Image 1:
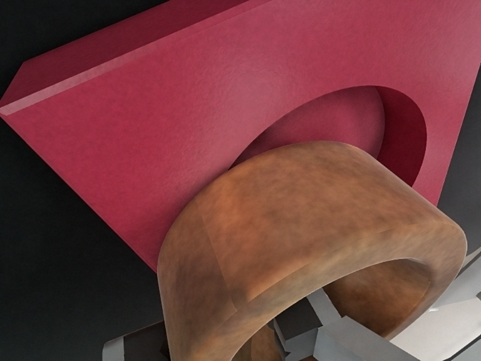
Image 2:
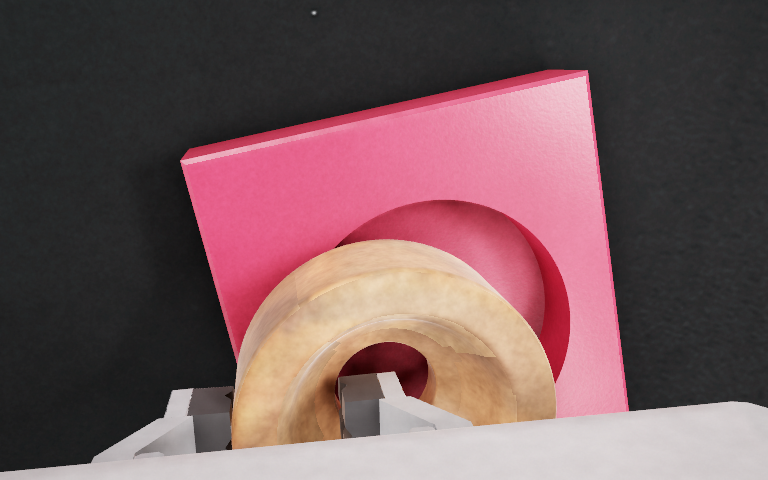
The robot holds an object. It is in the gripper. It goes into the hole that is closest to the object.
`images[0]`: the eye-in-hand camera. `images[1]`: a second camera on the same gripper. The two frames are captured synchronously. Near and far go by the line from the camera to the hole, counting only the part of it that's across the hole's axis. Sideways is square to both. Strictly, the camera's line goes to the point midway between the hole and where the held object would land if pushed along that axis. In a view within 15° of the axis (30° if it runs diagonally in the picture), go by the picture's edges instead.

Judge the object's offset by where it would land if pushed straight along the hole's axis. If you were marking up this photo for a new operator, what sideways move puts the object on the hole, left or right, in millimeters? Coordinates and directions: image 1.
Right, 18.4 mm

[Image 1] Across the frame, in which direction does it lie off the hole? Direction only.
left

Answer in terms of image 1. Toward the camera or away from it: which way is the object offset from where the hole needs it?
Away
